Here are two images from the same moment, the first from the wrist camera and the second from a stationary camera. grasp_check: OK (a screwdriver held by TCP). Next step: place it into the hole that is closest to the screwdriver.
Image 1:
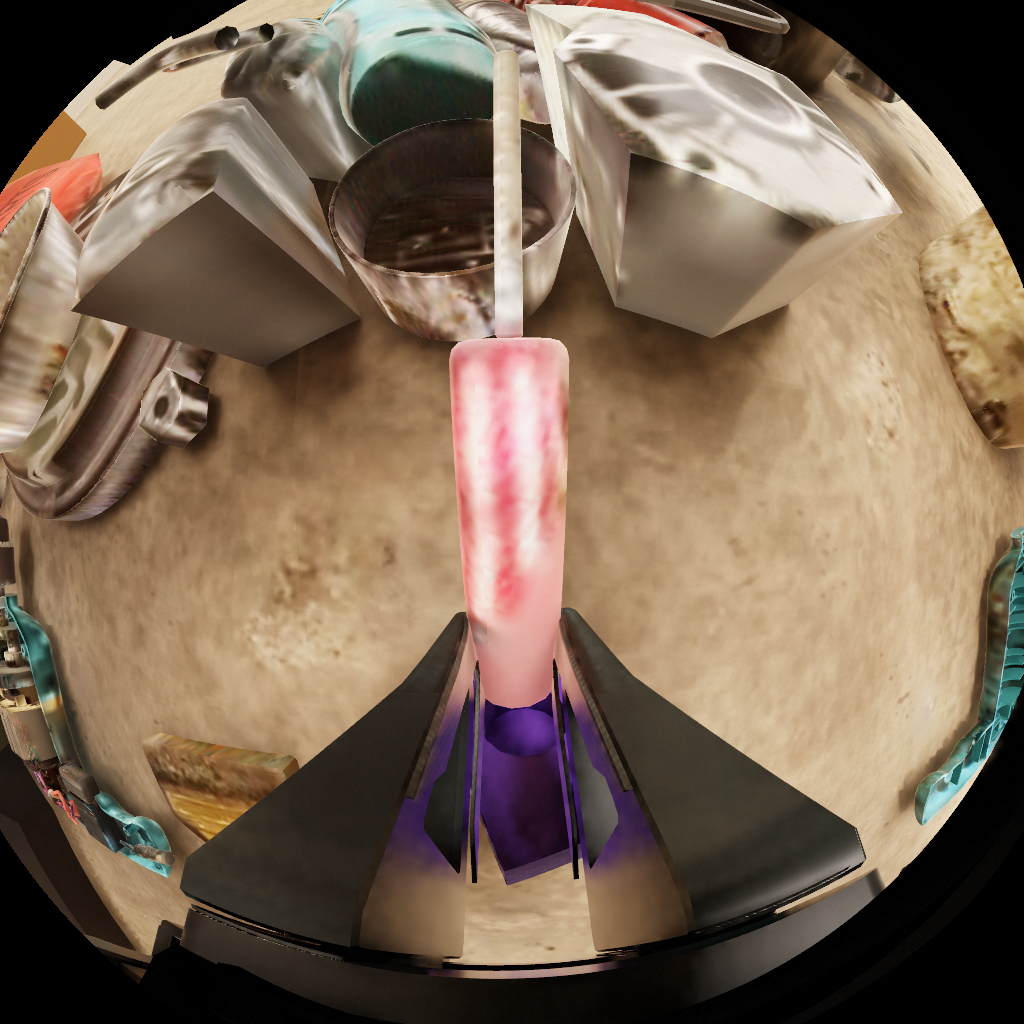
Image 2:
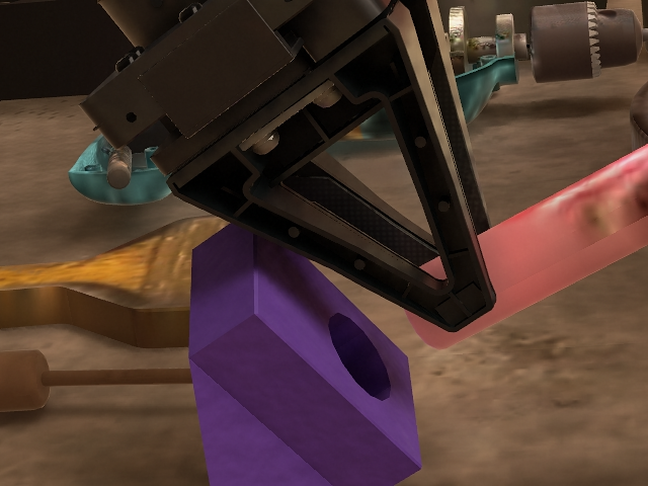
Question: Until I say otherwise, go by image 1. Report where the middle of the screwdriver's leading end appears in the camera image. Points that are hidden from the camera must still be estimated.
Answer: (515, 682)
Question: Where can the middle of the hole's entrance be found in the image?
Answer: (524, 719)
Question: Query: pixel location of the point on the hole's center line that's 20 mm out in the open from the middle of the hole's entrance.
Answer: (523, 678)
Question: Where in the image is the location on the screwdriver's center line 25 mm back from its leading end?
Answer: (513, 609)
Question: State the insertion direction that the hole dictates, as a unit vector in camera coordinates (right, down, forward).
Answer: [0.03, 0.88, 0.47]
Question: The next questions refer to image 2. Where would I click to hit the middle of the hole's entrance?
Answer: (359, 356)
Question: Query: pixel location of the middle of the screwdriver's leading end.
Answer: (417, 316)
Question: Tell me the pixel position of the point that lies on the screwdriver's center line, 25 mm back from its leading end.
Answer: (501, 272)
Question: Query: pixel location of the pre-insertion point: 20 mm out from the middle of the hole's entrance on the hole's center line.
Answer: (421, 316)
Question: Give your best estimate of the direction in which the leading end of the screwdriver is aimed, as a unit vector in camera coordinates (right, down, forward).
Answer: [-0.82, 0.46, 0.33]
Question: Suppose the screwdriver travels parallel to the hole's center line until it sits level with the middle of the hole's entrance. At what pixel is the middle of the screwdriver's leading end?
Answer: (361, 352)
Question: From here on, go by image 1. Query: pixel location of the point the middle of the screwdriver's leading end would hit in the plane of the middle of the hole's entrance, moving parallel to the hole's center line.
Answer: (516, 719)
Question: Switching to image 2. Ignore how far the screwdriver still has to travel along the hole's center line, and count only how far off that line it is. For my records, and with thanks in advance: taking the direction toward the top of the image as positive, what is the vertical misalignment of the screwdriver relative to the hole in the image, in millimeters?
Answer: +0.7 mm
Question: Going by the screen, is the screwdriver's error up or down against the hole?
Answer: The error is up on the screen.
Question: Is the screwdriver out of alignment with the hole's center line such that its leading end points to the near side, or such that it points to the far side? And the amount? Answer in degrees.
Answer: 0 degrees
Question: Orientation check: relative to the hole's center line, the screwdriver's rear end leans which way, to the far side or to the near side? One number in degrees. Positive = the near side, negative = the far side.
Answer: 0
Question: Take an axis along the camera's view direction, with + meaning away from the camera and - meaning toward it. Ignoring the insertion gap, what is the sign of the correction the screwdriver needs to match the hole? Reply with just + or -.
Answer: -
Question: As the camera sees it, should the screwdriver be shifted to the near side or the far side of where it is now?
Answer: the near side
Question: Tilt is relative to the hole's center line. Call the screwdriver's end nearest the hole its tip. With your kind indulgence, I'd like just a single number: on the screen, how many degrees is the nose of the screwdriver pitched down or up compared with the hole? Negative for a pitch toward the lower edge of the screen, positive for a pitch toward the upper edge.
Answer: +5°
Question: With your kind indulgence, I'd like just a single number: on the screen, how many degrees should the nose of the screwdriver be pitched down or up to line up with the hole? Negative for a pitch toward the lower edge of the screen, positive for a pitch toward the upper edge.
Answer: -5°
